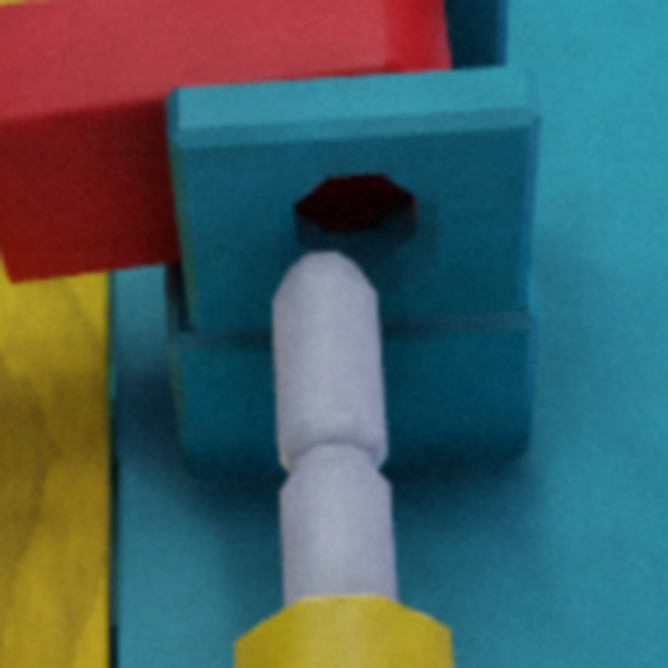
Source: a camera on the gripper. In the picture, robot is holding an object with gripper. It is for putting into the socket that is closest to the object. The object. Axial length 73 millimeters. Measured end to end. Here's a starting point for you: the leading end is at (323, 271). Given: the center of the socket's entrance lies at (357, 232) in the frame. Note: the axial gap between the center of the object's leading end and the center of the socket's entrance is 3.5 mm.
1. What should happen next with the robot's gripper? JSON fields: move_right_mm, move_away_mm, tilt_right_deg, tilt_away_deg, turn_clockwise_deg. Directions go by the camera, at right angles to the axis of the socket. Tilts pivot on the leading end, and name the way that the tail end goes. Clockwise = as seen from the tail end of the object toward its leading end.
{"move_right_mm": 2.9, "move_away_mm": -0.4, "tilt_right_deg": 0, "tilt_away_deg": -3, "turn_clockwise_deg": 0}
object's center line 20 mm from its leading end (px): (334, 484)
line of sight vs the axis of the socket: 46°
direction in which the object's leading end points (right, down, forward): [-0.04, -0.89, 0.45]
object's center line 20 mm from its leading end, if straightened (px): (333, 475)
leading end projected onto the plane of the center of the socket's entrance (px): (321, 238)
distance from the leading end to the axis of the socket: 2.9 mm
